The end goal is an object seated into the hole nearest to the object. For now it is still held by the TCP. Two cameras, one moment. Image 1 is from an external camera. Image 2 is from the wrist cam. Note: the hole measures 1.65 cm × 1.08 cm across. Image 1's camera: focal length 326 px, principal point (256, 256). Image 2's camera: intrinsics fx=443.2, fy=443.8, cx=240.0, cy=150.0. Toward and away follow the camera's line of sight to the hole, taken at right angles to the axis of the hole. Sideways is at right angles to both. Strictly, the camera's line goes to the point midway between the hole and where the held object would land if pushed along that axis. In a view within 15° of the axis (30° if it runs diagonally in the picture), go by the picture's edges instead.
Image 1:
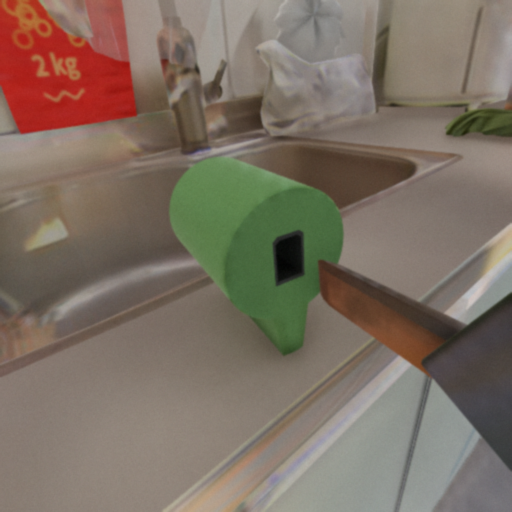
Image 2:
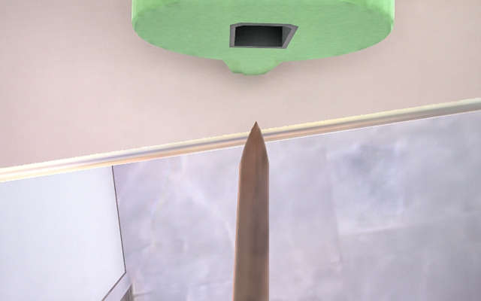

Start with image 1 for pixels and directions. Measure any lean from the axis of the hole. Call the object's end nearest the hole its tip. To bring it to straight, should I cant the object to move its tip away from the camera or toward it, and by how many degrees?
Tip toward the camera, 4.8°

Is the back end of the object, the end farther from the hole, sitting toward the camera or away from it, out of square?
Toward the camera

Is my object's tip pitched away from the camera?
Yes.

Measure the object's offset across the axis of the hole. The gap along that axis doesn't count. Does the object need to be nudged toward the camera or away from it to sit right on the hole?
Away from it

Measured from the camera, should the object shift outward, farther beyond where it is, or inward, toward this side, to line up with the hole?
Outward

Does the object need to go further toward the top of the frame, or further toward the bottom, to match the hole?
Further toward the bottom

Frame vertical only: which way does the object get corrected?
Toward the bottom

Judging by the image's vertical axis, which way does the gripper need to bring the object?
Down

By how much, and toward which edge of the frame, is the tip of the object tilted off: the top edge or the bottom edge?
3.2° toward the bottom edge

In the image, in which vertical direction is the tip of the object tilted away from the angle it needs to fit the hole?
Down
